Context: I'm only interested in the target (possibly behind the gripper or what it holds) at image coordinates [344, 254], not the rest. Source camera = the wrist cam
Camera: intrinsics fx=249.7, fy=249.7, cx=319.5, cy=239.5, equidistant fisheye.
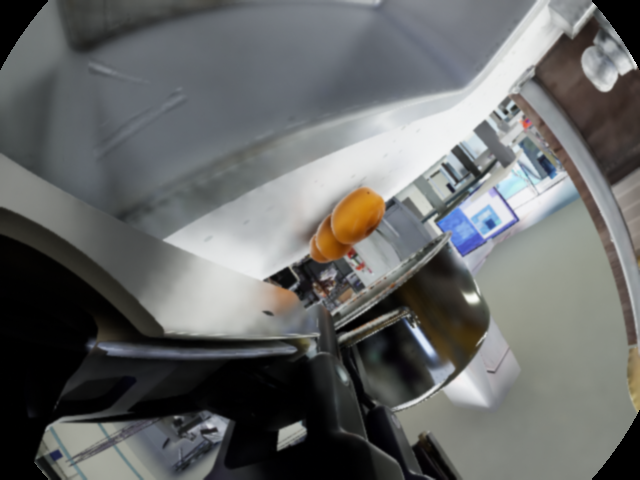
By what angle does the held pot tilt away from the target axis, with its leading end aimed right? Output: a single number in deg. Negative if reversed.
2

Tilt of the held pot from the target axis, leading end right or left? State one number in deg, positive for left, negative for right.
-2

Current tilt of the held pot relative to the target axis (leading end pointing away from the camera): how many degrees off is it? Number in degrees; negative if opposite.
4

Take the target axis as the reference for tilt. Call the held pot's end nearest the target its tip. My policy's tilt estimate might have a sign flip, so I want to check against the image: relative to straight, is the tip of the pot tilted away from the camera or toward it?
The tip is tilted away from the camera.

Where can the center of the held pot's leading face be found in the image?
(368,290)

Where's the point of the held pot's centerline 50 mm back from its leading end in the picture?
(409,348)

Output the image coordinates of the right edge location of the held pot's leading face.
(443,232)

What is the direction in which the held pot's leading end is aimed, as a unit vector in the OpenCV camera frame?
[-0.57, -0.80, 0.22]

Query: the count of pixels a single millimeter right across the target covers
1.6

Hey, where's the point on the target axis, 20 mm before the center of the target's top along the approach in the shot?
(363,280)

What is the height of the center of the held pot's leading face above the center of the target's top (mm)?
28.3 mm

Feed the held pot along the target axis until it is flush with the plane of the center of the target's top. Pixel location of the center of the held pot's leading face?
(342,256)

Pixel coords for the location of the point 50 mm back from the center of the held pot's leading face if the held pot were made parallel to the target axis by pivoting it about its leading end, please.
(410,346)

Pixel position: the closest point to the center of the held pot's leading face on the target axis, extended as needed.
(371,290)
